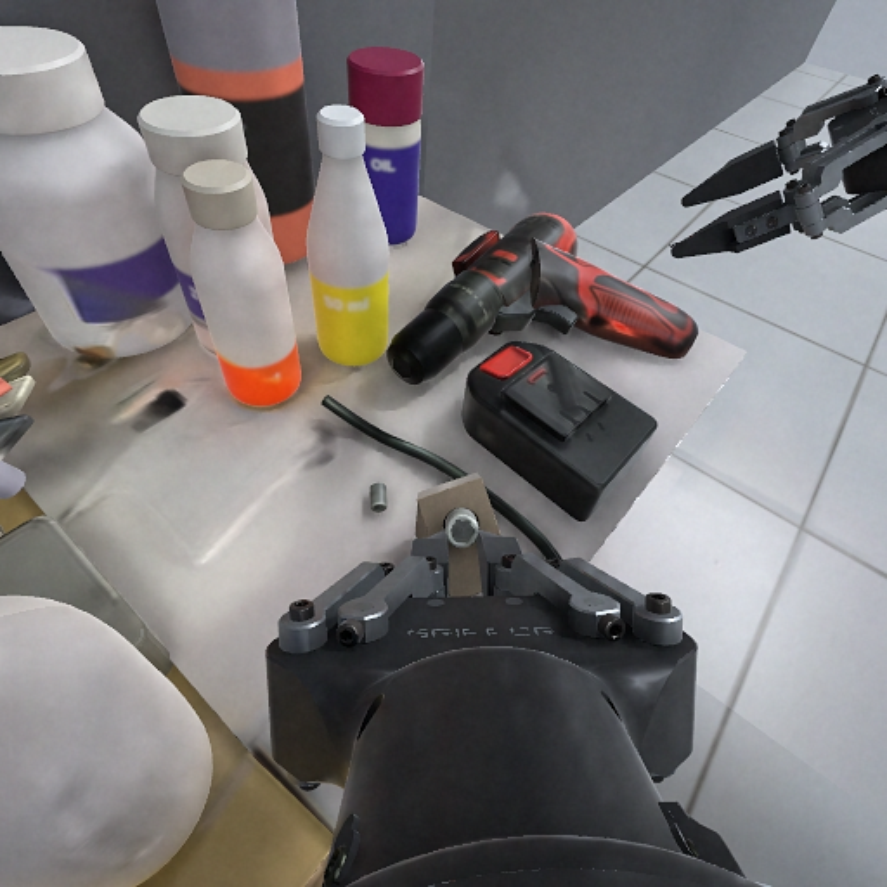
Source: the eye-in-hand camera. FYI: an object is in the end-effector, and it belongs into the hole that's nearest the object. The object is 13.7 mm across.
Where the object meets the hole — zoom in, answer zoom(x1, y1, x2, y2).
zoom(370, 440, 550, 620)
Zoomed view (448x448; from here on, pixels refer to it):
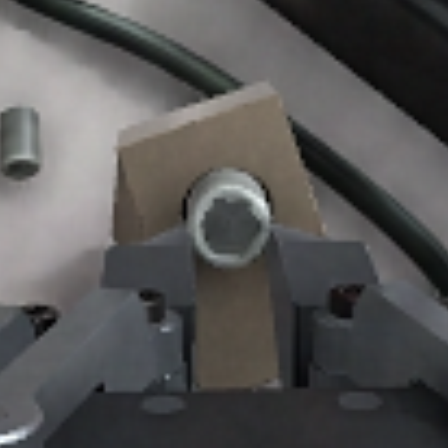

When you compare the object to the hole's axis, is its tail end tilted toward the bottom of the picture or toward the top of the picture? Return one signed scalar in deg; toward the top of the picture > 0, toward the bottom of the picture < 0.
-2

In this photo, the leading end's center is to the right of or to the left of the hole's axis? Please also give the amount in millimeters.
Left, 0.3 mm

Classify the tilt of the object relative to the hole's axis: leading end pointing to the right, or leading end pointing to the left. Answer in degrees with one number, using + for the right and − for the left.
1

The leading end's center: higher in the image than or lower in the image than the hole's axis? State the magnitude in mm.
Higher, 1.5 mm
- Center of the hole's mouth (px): (228, 214)
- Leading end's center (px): (226, 206)
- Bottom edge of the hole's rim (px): (228, 261)
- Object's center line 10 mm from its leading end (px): (228, 218)
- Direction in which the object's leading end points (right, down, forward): [0.01, -0.06, 1.00]
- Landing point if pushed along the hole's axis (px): (226, 205)
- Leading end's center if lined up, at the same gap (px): (228, 215)
